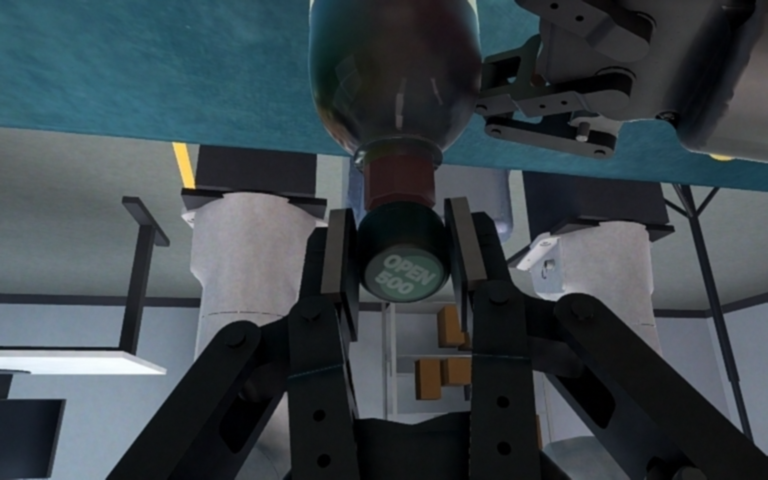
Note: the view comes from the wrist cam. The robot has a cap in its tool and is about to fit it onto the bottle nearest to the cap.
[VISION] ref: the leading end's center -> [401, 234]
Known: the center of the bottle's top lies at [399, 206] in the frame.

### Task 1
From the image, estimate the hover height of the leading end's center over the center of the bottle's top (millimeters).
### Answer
10.2 mm

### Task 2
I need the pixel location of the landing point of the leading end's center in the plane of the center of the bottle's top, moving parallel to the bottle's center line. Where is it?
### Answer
[400, 207]

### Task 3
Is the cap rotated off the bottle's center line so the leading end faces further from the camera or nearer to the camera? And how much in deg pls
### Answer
Further, 27°

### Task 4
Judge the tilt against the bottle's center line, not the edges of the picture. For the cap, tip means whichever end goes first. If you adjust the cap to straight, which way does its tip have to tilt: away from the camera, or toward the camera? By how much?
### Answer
Toward the camera, 27 degrees

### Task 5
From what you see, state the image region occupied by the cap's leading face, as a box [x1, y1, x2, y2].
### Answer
[356, 200, 444, 265]
